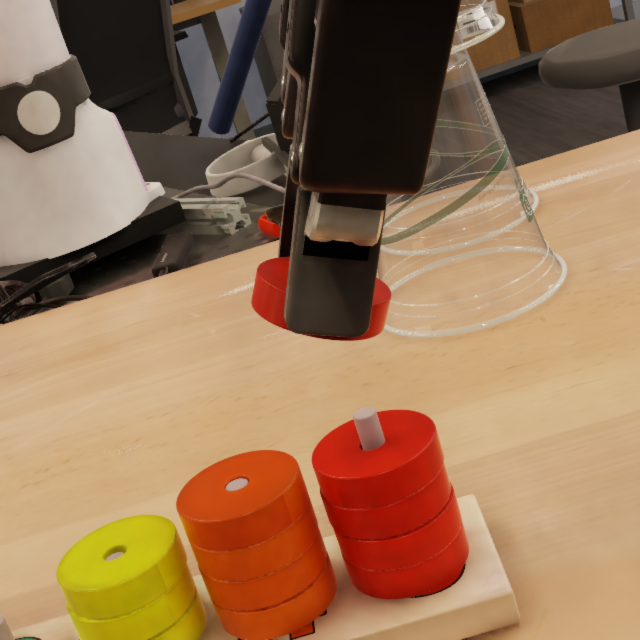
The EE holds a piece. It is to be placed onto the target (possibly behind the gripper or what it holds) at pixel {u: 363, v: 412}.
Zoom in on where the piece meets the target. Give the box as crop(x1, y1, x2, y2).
crop(170, 230, 450, 510)
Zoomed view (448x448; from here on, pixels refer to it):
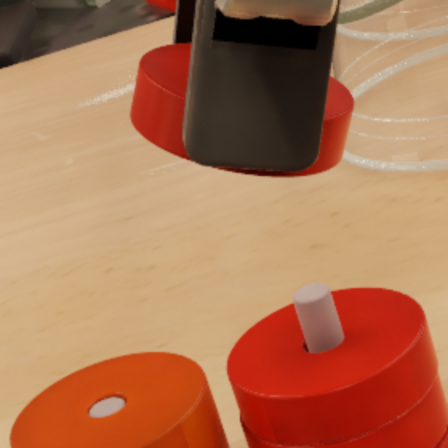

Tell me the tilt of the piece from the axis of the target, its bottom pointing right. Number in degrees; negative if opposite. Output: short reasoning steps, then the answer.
Bottom at (236, 135)
10 mm back along its center line: (247, 80)
If it were straight, that would be at (219, 82)
The difference has a component of 27.2 px right
At about 5.94 px/mm, that's 27.2 / 5.94 = 4.6 mm
Its back end leans asin(4.6 / 10) = 27° that way, so its bottom points left
So: -27

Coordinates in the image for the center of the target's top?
(309, 291)

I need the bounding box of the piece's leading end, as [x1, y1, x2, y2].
[129, 95, 342, 178]

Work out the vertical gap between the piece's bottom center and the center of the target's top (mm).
32.1 mm

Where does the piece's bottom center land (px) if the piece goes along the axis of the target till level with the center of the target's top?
(288, 297)

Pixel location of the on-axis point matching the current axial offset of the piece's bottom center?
(259, 129)
